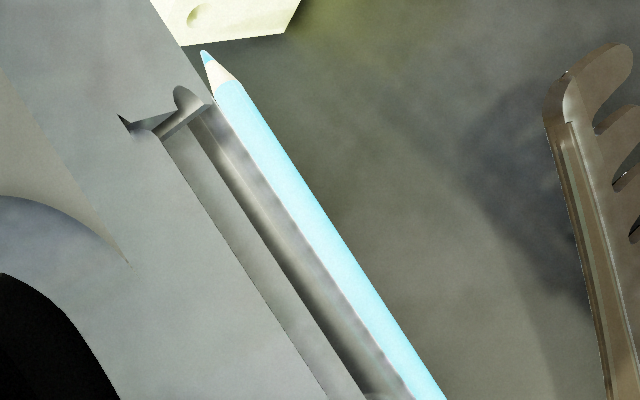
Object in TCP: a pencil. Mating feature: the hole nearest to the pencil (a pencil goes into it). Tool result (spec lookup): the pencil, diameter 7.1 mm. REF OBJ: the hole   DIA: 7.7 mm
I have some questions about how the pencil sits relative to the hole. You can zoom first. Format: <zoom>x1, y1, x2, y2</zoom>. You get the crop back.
<zoom>110, 0, 300, 190</zoom>
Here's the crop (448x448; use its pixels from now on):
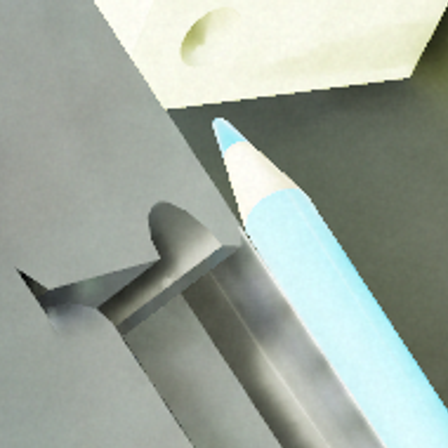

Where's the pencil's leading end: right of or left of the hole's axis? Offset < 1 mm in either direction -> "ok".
Left

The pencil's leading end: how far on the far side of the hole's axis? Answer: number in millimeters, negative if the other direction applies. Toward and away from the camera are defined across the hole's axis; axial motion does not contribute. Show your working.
Leading end at (217,120), hole at (210,37)
Gap along the axis ≈ 5.9 mm
Pushed straight in, it lands at (184,84)
Its miss has a component of 16.5 px away from the camera
Scale that way ≈ 5.48 px/mm
Offset = 16.5 / 5.48 = 3.0 mm
So: 3.0

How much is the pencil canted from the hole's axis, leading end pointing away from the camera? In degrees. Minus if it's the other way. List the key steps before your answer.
If it were straight, the pencil would be seen about 58° from end-on
It's seen about 48° from end-on
Its tail end leans 58 - 48 = 10° towards the camera, so its leading end points away from the camera
So: 10
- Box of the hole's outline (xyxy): [179, 6, 241, 67]
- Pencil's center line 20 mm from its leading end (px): (301,252)
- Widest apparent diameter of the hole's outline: 75 px
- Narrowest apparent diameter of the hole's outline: 43 px
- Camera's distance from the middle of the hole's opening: 19.2 cm
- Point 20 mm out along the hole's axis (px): (327,165)
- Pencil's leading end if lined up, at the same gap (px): (244,74)
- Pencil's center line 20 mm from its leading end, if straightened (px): (333,250)
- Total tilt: 13°
